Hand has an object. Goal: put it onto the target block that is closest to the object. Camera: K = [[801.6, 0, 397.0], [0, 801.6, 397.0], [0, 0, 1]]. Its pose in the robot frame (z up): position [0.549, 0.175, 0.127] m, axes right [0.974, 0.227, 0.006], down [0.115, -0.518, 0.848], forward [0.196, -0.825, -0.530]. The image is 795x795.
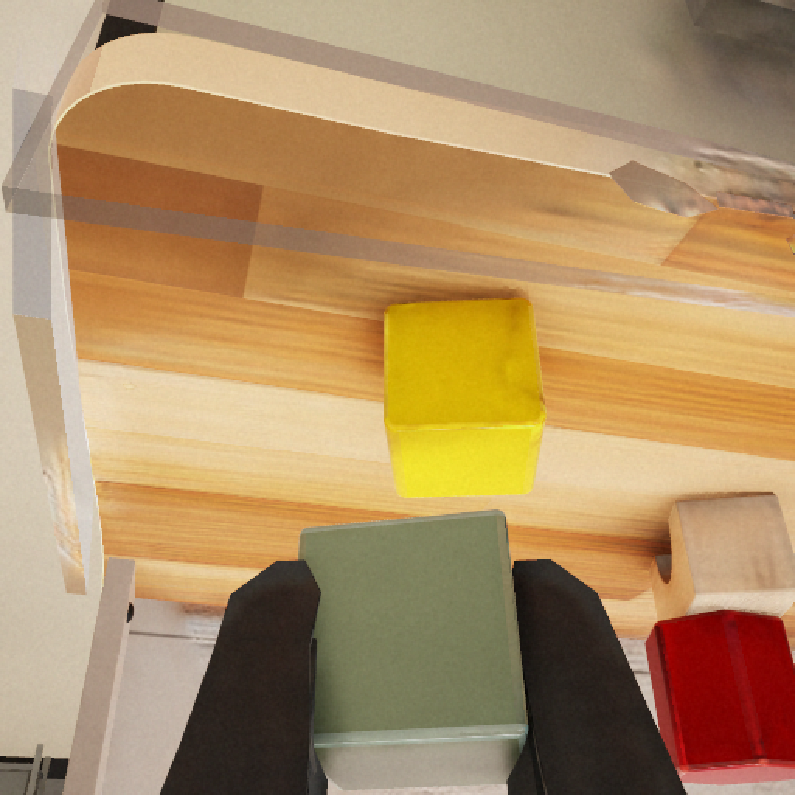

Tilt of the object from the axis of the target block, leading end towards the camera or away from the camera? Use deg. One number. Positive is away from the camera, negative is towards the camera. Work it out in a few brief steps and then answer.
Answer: If it were straight, the object would be seen about 69° from end-on
It's seen about 65° from end-on
Its back end leans 69 - 65 = 4° towards the camera, so its leading end points away from the camera
So: 4
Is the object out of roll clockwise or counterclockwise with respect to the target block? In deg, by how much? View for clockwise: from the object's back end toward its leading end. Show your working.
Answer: Across its leading end, its midline runs from [321, 564] to [509, 550]
Matched to the target block, that would run from [320, 561] to [509, 554]
So it's rolled about 5° counterclockwise
So: 5° counterclockwise
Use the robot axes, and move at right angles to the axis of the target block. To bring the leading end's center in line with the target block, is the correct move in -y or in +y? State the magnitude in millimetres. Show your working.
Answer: Move right ≈ 9.3 mm, along [0.96, 0.29, 0.00]
Move away from the camera ≈ 19.3 mm, along [0.29, -0.96, 0.00]
y: 9.3 × 0.29 + 19.3 × -0.96 = -15.8 mm
So: 15.8 mm -y
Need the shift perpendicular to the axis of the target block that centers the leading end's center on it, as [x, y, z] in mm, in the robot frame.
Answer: [14.5, -15.8, 0.0]
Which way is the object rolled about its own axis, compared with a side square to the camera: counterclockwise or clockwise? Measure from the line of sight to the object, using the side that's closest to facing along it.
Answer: counterclockwise
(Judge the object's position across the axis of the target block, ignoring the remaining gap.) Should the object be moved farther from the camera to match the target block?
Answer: Yes
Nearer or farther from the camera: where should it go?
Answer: farther
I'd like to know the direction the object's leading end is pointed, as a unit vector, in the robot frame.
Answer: [0.01, -0.07, -1.00]
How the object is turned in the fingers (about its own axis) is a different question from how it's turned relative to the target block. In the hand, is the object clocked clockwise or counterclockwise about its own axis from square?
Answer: counterclockwise
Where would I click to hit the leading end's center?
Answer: [414, 557]
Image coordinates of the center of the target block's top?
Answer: [465, 465]
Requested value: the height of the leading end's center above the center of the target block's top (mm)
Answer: 25.5
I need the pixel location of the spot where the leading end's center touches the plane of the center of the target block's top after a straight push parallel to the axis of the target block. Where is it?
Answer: [411, 416]
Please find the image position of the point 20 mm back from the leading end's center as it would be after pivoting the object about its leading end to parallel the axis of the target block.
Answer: [416, 691]
